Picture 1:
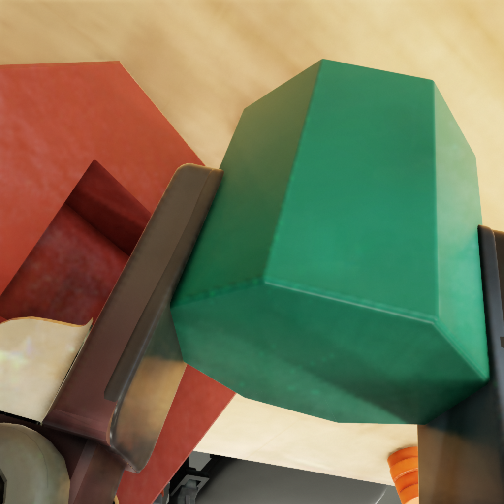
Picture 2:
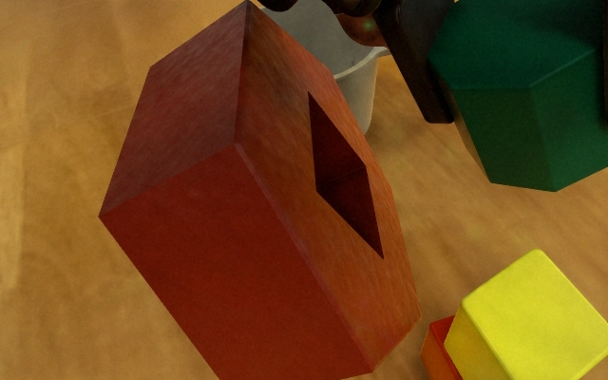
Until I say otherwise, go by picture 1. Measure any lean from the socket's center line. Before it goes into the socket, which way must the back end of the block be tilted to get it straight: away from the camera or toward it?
The back end must be tilted 6° away from the camera.

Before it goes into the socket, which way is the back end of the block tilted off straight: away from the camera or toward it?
The back end is tilted 6° toward the camera.

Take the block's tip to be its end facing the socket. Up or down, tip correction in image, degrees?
Up 6°

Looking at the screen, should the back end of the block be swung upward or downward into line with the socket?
downward

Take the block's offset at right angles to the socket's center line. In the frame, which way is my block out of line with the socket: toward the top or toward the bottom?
bottom
